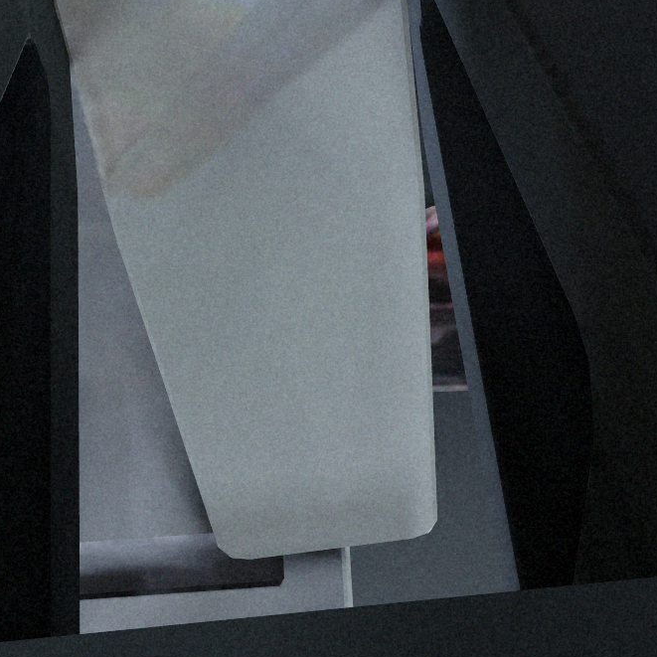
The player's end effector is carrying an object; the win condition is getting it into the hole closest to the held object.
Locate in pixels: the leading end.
(324, 539)
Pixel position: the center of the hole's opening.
(160, 565)
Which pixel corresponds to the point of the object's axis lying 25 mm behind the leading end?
(303, 404)
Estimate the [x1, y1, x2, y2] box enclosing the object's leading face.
[226, 514, 424, 564]
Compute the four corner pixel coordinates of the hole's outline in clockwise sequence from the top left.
(39, 545), (282, 528), (284, 585), (35, 603)
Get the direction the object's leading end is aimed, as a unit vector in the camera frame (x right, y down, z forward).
[0.09, 0.63, 0.77]
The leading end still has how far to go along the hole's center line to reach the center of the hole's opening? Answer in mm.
1 mm
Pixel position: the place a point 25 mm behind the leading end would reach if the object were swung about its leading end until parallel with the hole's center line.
(307, 429)
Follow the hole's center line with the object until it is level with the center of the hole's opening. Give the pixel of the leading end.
(325, 544)
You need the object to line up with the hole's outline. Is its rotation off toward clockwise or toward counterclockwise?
It's off toward counterclockwise.
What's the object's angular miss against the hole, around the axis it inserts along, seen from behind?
1.6 degrees counterclockwise
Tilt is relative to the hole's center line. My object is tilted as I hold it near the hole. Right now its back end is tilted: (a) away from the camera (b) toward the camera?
a
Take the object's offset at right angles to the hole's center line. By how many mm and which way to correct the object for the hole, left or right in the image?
19 mm left
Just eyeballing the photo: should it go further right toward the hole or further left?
It should go further left.
